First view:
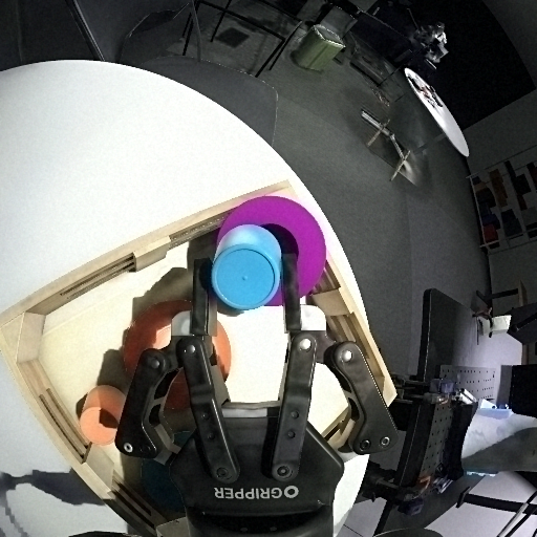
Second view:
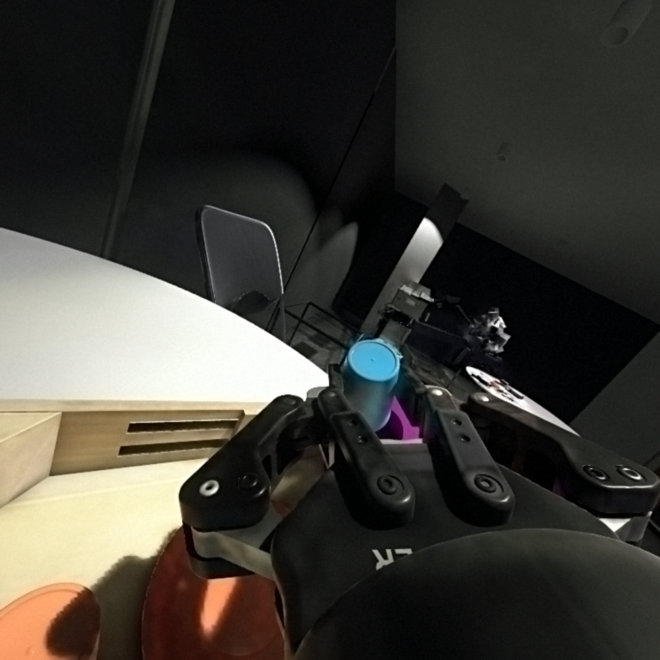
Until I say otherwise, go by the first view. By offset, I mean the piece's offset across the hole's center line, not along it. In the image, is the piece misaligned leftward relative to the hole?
Yes
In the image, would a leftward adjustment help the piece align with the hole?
No
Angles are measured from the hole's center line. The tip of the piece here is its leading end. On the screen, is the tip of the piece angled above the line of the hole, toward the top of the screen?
Yes
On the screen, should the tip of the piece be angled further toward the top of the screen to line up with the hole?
No
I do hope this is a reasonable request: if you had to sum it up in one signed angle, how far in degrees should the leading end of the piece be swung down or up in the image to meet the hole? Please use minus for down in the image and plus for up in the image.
-3°
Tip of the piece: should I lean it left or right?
Right.
